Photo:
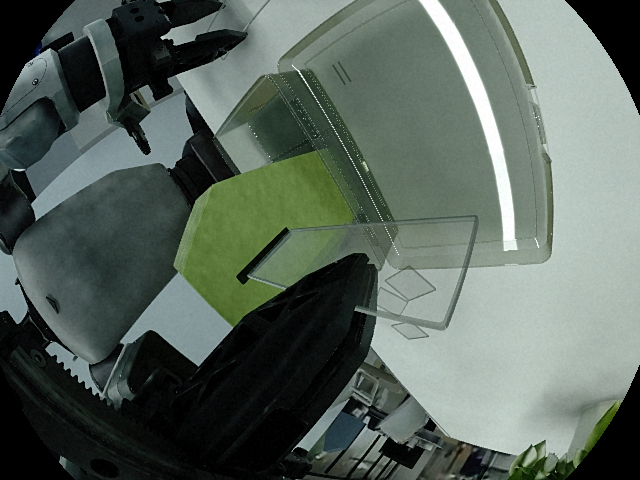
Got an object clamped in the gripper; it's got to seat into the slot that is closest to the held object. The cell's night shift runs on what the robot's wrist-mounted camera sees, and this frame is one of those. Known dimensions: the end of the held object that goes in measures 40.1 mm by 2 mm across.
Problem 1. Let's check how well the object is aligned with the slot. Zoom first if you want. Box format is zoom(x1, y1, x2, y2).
zoom(190, 130, 530, 470)
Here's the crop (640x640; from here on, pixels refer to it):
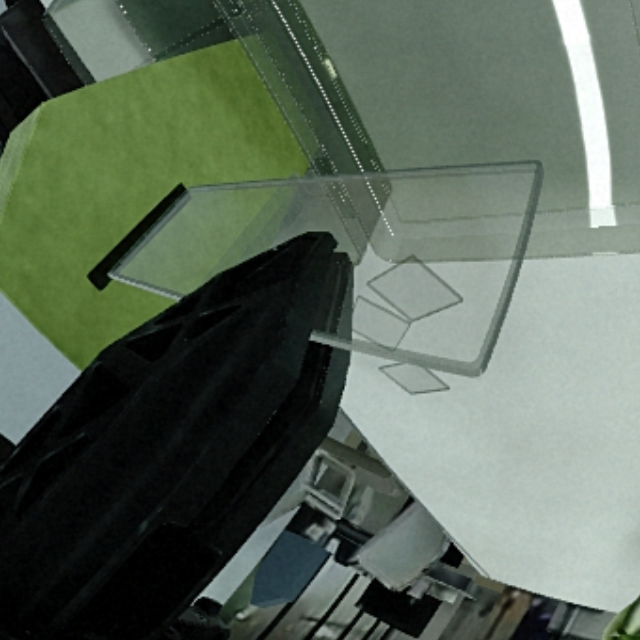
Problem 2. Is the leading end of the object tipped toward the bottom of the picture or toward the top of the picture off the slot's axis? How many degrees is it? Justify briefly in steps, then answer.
Leading end at [151, 230]
50 mm back along its center line: [253, 237]
If it were straight, that would be at [256, 237]
The difference has a component of 0.6 px toward the bottom of the picture
At about 4.45 px/mm, that's 0.6 / 4.45 = 0.1 mm
Its tail end leans asin(0.1 / 50) = 0° that way
=> 0°
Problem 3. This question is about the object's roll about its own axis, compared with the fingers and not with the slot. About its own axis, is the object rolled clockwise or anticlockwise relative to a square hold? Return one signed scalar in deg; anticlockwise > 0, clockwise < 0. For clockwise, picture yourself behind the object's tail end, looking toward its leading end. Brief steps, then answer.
Across its leading end, its midline runs from [109, 275] to [190, 188]
Square in the fingers, that would run from [108, 274] to [191, 189]
So it's rolled about 1° anticlockwise
=> 1
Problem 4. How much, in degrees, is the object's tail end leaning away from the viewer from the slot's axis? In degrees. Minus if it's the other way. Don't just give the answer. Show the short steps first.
Leading end at [151, 230]
50 mm back along its center line: [253, 237]
If it were straight, that would be at [256, 237]
The difference has a component of 3.0 px toward the viewer
At about 3.35 px/mm, that's 3.0 / 3.35 = 0.9 mm
Its tail end leans asin(0.9 / 50) = 1° that way, so its leading end points away from the viewer
=> -1
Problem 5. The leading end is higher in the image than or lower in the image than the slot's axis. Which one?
higher
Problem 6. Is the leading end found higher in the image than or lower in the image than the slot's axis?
higher
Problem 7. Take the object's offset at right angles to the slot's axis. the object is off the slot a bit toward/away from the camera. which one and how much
away, 1.8 mm
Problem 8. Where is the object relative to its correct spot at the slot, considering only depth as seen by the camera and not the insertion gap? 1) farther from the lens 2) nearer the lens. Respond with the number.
1
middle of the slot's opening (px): [141, 234]
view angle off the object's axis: 27°
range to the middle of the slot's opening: 14.4 cm
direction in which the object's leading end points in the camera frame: [-0.63, 0.01, 0.78]
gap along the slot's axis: 3.0 mm
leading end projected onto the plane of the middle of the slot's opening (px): [147, 229]
